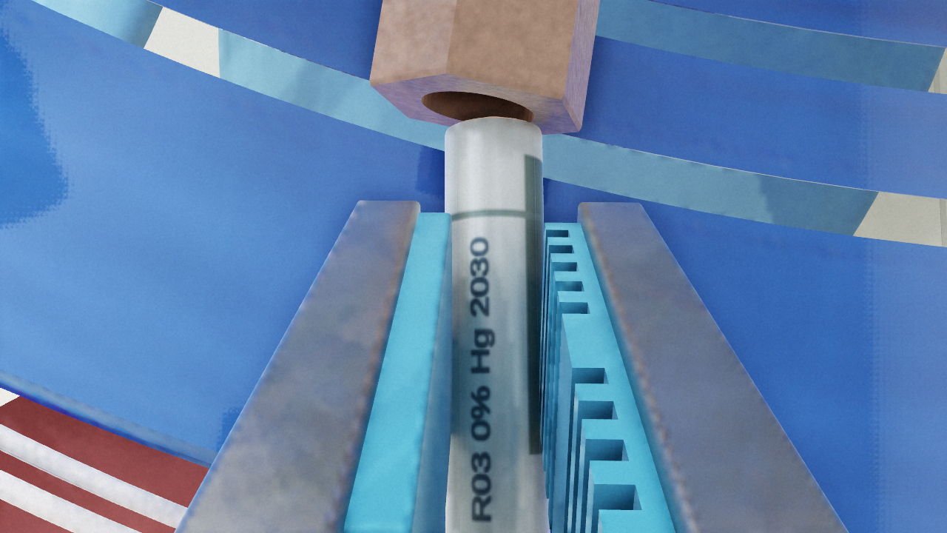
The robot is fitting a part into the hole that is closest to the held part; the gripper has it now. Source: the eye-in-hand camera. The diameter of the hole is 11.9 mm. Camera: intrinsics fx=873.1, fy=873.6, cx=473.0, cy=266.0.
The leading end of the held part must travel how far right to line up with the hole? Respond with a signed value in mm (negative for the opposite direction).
-1.8

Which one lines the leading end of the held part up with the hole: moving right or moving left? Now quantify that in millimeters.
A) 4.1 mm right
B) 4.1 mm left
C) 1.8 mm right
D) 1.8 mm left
D

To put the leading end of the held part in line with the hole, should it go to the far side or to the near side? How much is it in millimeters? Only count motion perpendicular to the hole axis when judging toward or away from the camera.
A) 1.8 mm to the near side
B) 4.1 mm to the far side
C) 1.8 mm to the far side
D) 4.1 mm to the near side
A

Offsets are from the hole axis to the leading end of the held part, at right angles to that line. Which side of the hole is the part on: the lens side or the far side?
the far side

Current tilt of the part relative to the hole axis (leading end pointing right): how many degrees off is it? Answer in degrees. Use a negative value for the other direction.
-9

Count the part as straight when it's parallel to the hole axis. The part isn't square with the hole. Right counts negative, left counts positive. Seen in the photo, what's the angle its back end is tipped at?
-9°

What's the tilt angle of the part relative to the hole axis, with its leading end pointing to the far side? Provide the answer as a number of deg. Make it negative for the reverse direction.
4

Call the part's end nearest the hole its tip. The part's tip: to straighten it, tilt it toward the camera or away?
Toward, by 4°.
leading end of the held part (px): (493, 121)
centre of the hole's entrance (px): (477, 109)
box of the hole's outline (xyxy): [421, 91, 534, 125]
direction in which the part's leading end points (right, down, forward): [-0.01, -0.99, 0.15]
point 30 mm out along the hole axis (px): (432, 397)

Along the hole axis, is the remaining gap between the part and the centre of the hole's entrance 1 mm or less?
yes
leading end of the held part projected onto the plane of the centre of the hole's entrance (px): (493, 116)
